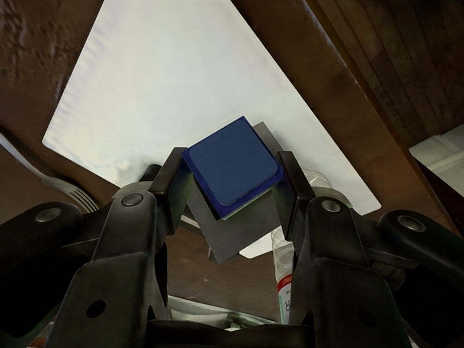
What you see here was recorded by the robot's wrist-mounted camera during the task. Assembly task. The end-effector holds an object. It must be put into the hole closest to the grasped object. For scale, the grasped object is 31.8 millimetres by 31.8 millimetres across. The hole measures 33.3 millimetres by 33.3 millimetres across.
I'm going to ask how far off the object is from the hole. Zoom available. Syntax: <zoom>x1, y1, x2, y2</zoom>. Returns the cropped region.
<zoom>170, 110, 320, 260</zoom>
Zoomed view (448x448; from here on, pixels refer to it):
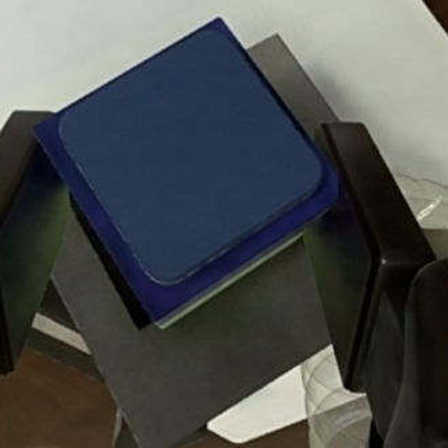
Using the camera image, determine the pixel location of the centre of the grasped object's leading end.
(185, 216)
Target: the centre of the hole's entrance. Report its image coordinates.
(169, 215)
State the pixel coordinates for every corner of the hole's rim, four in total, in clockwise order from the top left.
(57, 186), (198, 111), (284, 244), (137, 331)
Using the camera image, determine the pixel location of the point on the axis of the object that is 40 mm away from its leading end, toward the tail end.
(189, 155)
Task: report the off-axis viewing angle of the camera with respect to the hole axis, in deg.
14.8°
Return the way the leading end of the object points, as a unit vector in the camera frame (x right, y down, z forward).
[-0.01, 0.25, 0.97]
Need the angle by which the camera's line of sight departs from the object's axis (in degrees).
11.8°
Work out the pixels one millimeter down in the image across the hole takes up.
4.8
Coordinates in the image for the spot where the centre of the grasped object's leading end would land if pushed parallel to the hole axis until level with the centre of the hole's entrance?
(185, 218)
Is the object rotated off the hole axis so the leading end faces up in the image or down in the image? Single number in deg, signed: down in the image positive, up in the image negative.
-2.9
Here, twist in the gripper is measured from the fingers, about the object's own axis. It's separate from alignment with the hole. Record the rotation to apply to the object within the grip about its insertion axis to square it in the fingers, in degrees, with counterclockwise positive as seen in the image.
-35.2°
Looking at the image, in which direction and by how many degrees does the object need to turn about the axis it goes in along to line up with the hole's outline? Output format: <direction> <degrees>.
clockwise 3.0
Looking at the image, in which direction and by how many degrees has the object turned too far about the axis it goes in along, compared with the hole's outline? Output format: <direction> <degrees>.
counterclockwise 3.0
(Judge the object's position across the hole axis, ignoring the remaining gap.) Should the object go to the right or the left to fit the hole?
It should go to the left.
